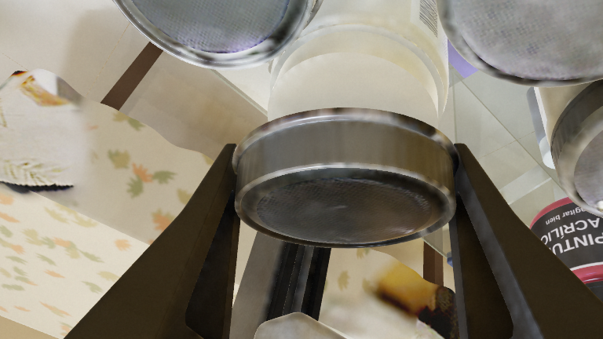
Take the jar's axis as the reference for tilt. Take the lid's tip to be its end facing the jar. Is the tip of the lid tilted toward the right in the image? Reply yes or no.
no
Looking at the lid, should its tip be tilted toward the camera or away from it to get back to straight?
away
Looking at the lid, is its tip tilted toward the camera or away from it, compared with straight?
toward
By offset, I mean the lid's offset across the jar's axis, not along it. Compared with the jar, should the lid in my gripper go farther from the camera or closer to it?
It should go farther from the camera.
